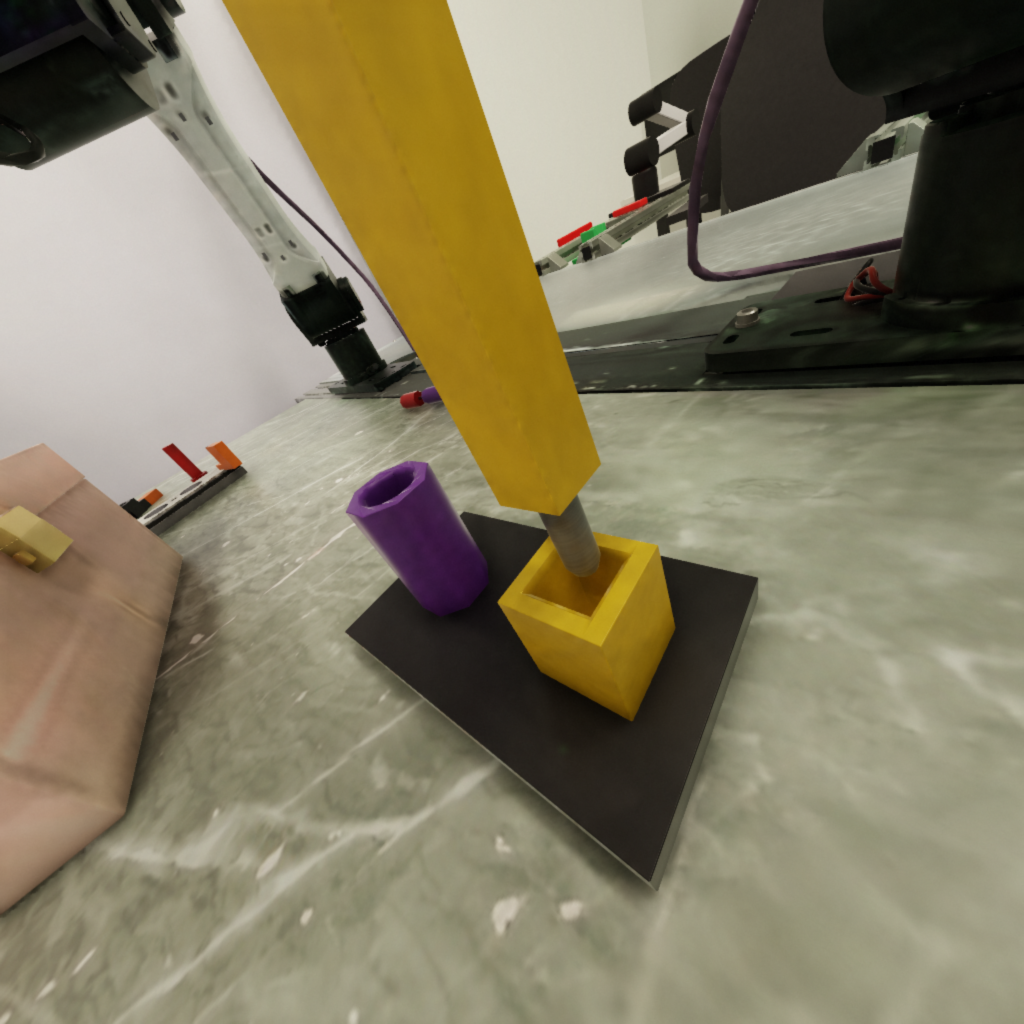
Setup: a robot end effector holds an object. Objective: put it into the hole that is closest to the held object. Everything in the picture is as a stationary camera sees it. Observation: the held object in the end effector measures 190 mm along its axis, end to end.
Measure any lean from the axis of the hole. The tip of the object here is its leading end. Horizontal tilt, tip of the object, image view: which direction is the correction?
Left
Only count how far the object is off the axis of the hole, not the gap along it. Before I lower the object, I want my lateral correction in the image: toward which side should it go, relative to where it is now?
The left.
